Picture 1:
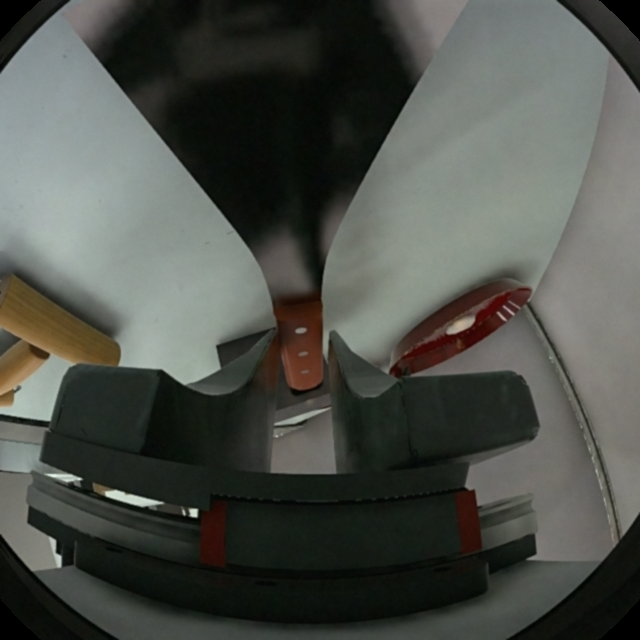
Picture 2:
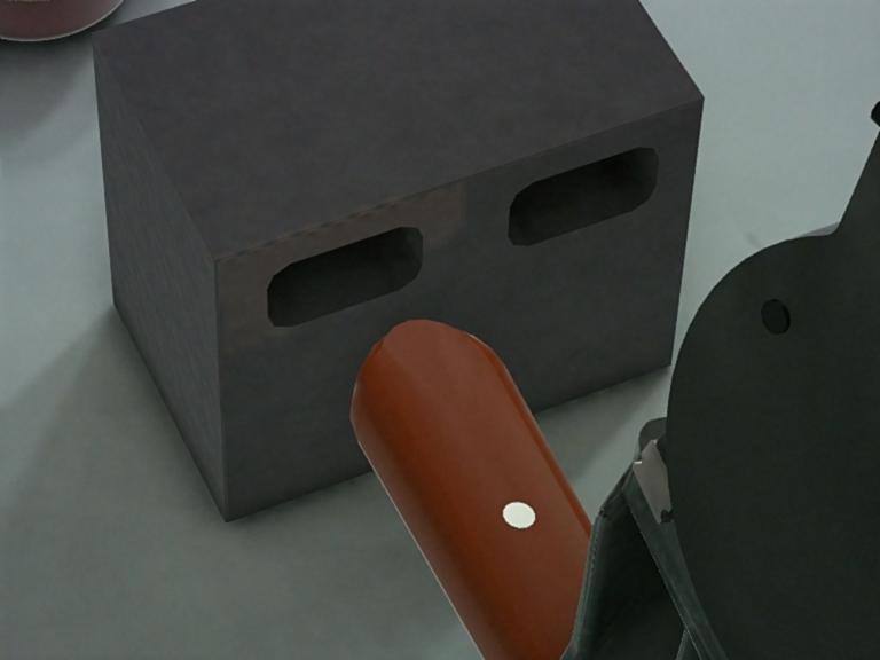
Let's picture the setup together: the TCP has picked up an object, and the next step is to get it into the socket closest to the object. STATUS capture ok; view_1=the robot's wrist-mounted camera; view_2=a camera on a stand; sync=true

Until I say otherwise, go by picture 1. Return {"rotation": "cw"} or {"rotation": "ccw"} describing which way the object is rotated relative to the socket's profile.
{"rotation": "cw"}
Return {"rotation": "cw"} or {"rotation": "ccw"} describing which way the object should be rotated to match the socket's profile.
{"rotation": "ccw"}
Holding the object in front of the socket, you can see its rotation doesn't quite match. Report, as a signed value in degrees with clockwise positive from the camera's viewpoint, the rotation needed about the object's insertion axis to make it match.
-9 degrees
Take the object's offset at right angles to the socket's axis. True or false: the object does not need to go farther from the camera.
False
